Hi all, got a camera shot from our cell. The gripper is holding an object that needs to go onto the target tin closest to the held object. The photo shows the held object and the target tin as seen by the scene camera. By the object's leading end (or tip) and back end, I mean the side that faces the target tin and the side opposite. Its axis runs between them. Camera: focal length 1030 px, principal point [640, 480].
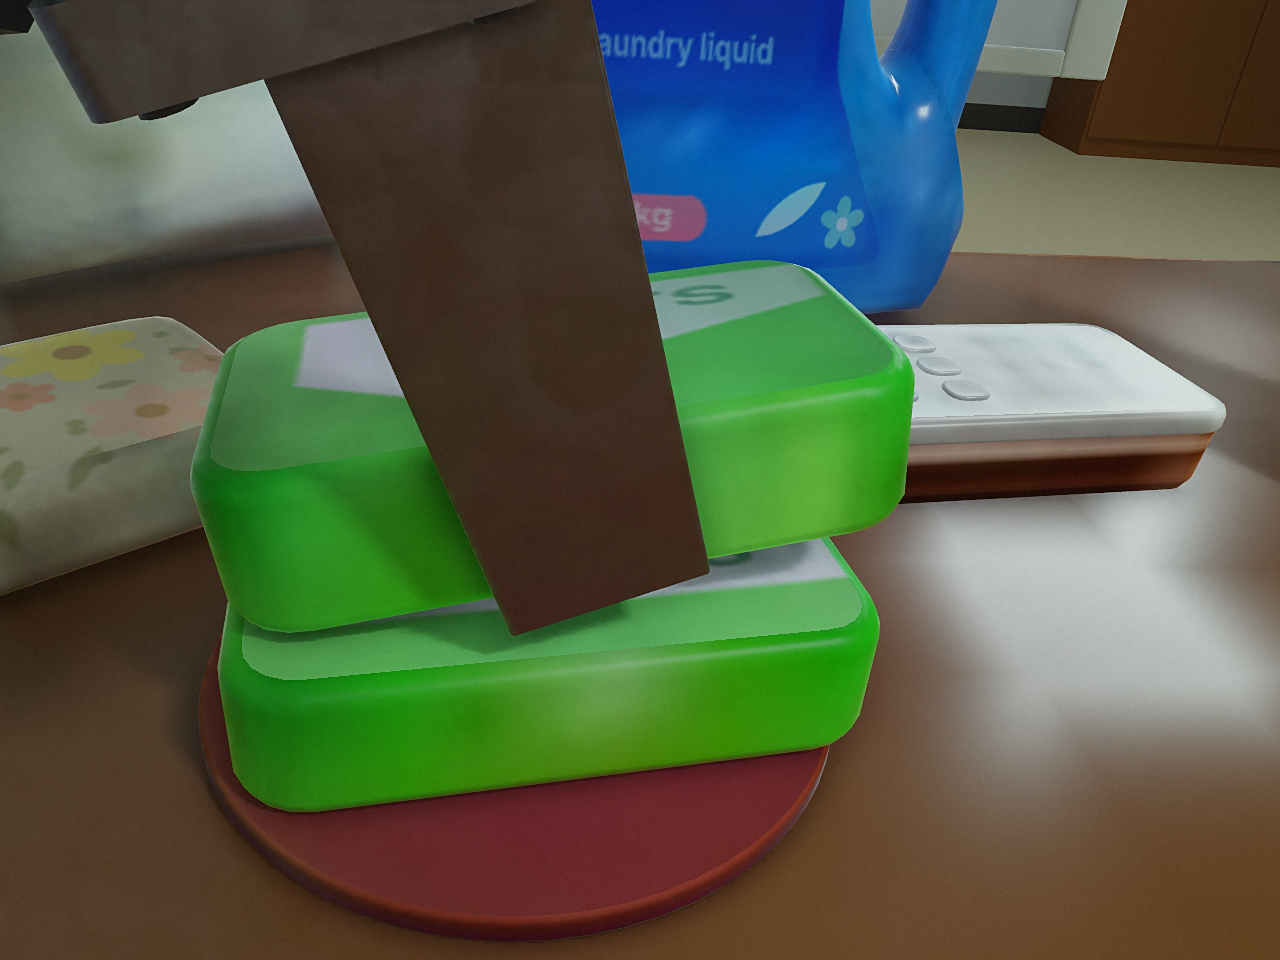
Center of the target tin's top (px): [551, 545]
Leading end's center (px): [564, 487]
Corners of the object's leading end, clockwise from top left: [263, 454], [794, 372], [924, 526], [229, 653]
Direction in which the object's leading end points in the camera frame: [0.05, 0.85, 0.52]
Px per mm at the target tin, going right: 7.1
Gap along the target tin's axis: 6.5 mm
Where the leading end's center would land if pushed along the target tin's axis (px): [562, 526]
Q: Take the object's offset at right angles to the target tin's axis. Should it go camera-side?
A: Yes.
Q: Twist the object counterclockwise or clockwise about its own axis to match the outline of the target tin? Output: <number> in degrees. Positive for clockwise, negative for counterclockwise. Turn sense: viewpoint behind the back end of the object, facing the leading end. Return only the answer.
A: -1
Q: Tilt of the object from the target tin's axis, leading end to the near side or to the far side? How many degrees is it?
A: Far side, 1 degree
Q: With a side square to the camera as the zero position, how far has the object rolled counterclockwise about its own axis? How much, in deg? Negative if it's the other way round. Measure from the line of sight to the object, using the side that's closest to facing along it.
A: 6
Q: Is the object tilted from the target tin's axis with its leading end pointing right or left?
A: Right
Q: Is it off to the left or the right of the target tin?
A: right
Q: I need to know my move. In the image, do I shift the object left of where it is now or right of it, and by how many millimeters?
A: Left of it, 1.4 mm
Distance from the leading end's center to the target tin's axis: 5.4 mm
